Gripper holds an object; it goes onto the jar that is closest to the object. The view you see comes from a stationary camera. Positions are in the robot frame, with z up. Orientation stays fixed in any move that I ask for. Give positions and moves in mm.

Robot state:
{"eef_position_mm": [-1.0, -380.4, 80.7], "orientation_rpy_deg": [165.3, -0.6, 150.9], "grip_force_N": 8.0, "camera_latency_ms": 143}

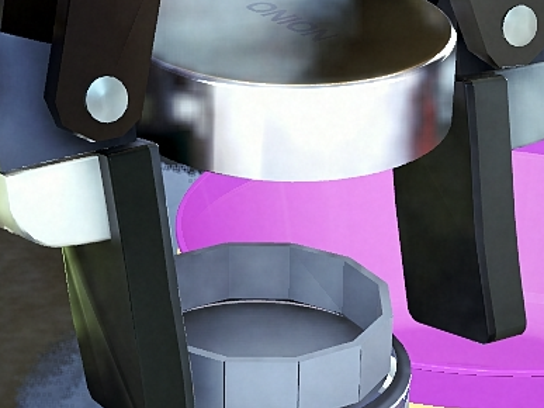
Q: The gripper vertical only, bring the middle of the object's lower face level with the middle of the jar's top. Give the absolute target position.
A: [-1.0, -380.4, 52.2]
